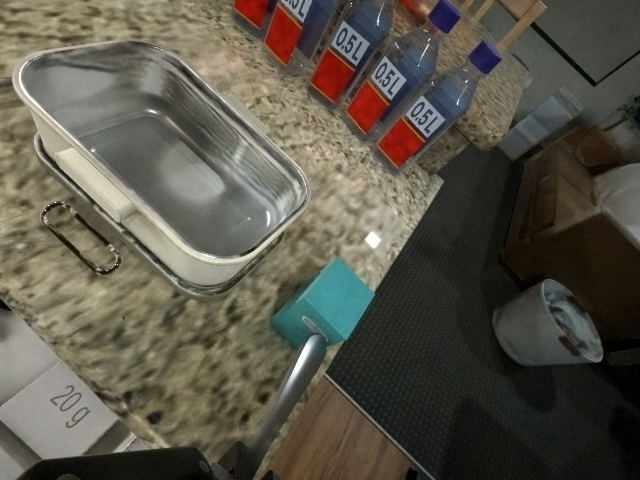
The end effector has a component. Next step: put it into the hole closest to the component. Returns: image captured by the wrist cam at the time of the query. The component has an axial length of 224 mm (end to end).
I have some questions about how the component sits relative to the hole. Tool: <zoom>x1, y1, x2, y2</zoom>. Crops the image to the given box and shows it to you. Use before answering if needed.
<zoom>230, 300, 370, 440</zoom>
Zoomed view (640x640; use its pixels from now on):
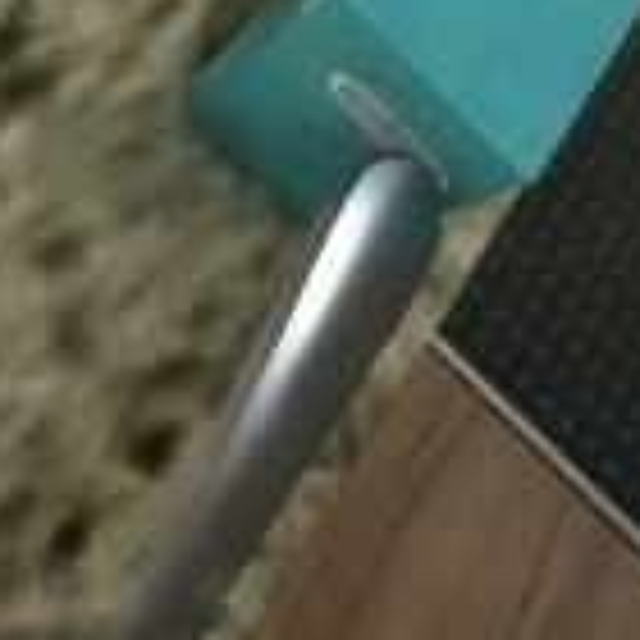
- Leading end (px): (418, 163)
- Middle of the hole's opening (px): (388, 132)
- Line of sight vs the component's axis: 48.5 degrees
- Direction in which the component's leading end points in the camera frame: [0.40, -0.41, 0.82]
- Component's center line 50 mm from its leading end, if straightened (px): (221, 446)
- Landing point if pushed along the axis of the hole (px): (422, 157)
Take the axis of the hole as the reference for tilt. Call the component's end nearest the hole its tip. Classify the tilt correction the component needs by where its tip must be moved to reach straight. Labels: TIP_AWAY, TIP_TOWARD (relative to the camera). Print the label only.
TIP_TOWARD
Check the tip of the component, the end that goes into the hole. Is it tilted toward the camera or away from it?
Away from it
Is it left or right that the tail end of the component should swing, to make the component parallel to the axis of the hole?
Left
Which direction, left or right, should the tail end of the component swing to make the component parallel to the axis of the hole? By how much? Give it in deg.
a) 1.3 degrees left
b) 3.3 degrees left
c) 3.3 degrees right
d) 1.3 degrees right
b
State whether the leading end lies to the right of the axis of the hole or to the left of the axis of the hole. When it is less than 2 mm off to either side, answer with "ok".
Right
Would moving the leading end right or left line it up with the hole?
Left
